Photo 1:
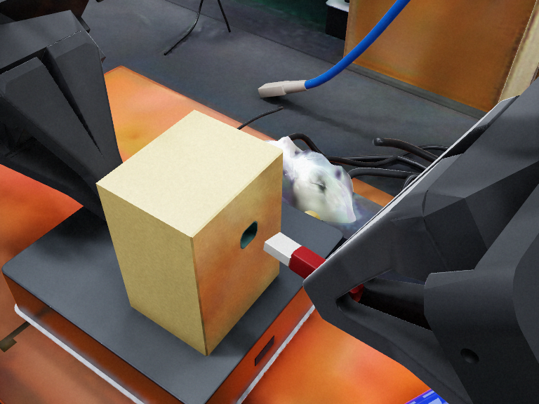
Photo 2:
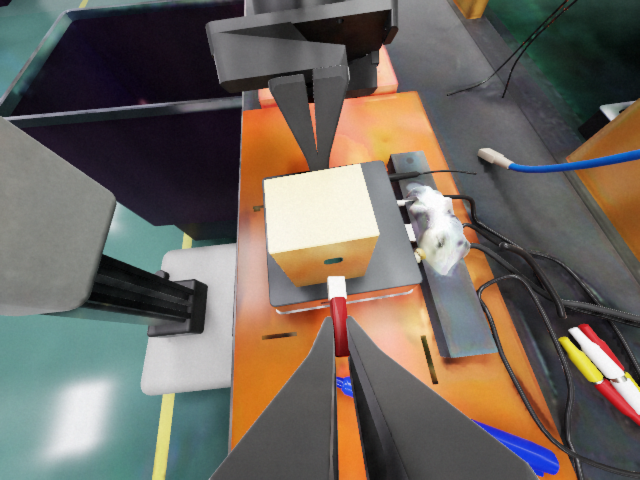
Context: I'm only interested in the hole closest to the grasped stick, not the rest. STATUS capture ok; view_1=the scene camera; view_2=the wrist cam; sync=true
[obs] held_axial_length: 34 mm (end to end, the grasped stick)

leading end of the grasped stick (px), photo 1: (271, 240)
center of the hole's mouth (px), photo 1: (249, 234)
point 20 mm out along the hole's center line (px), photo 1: (299, 261)
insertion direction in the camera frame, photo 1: [-0.82, -0.41, 0.40]
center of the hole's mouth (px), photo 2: (333, 261)
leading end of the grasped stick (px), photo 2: (335, 277)
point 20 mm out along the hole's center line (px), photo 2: (340, 300)
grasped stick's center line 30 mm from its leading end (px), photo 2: (341, 346)
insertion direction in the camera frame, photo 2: [-0.15, -0.90, 0.40]
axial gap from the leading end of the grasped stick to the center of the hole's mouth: 9.4 mm
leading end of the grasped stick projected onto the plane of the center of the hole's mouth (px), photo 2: (332, 258)
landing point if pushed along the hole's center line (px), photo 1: (248, 228)

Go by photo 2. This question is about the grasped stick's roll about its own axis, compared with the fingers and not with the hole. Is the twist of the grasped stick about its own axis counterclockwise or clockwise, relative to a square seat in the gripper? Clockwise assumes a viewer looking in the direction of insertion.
clockwise

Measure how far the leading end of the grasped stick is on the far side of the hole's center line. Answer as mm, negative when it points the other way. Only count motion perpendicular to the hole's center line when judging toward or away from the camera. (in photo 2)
-3.8

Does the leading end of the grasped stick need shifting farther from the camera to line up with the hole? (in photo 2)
yes

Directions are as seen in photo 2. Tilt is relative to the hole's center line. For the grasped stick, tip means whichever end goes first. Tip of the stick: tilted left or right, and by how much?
Right by 5.5°

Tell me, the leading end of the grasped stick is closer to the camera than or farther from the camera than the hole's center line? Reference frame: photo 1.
closer

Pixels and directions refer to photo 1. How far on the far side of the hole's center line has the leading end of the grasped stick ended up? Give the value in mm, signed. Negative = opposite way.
-3.4
